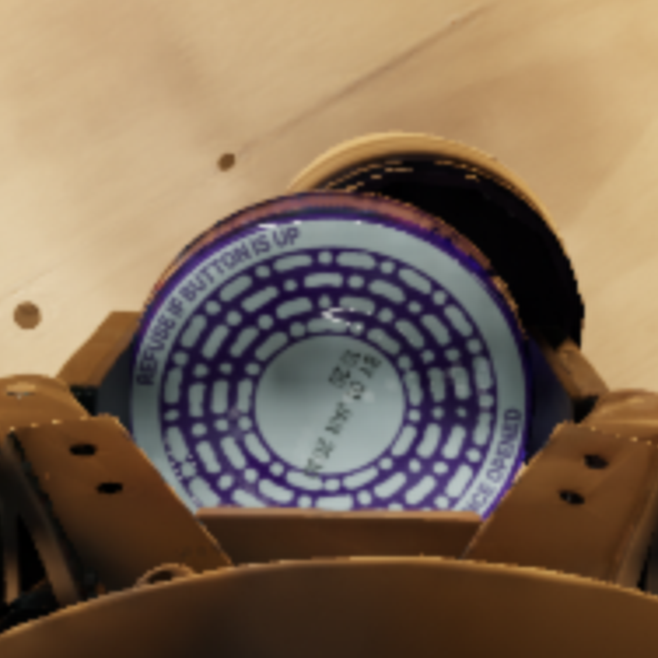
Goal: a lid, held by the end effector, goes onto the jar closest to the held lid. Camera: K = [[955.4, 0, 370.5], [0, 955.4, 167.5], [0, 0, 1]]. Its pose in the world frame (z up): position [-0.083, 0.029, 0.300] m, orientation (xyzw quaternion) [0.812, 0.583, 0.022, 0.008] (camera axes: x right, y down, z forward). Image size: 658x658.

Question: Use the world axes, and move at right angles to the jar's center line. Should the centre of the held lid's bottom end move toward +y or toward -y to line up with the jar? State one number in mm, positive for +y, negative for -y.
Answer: 17.2
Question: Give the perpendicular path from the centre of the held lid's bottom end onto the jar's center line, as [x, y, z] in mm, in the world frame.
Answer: [-0.3, 17.2, 0.0]
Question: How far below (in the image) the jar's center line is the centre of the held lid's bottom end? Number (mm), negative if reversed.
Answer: 5.8
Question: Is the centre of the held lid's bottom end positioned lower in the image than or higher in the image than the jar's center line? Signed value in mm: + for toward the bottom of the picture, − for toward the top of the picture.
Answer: 5.8
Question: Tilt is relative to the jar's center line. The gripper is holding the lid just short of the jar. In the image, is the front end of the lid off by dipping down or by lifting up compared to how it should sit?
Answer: up
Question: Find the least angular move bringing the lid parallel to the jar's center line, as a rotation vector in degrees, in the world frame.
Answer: [-3, -9, 0]
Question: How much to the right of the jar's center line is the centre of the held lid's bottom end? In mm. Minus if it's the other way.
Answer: -16.2
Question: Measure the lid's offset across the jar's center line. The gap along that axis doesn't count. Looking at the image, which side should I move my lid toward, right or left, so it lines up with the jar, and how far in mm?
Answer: Right, 16.2 mm
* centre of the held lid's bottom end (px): [330, 383]
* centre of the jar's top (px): [421, 334]
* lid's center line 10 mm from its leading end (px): [329, 410]
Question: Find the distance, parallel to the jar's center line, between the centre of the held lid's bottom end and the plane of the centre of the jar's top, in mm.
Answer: Unclear from nearly end-on: roughly 0 to 17 mm. A look from the side would settle it.
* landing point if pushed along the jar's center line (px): [331, 366]
